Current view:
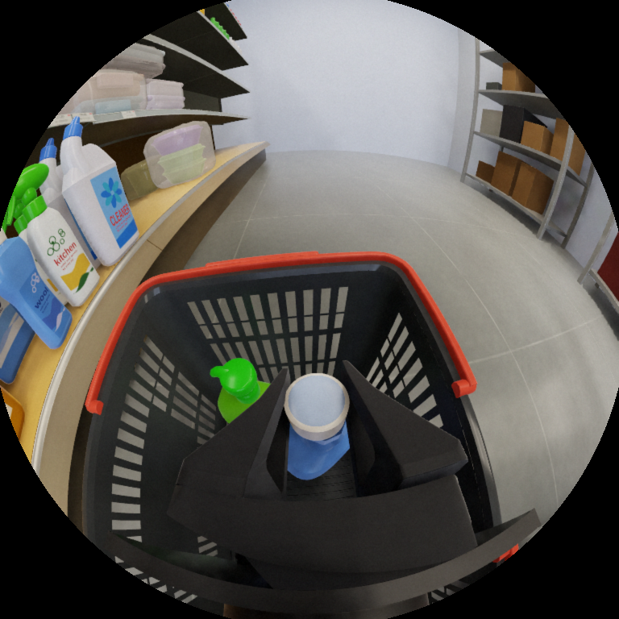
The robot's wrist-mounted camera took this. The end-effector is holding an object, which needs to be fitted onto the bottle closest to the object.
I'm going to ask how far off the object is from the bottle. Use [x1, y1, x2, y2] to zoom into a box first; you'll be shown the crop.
[240, 360, 360, 480]
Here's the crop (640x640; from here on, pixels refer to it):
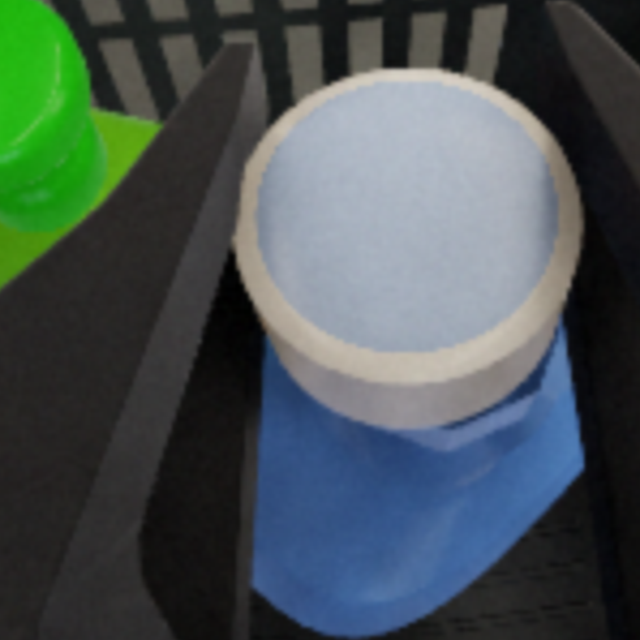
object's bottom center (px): [411, 289]
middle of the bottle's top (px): [447, 314]
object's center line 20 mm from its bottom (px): [406, 217]
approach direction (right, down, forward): [0.02, 0.68, 0.74]
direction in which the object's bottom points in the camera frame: [0.05, 0.71, 0.70]
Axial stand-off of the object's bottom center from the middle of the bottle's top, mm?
Can't tell exactly when looking along the axis: about 0 to 13 mm. A side view would help.
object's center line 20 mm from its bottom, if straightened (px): [413, 228]
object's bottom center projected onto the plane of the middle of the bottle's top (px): [411, 296]
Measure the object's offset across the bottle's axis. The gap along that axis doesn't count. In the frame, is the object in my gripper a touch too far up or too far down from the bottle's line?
up
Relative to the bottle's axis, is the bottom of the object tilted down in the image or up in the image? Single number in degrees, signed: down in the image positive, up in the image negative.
+3
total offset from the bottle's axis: 4.2 mm
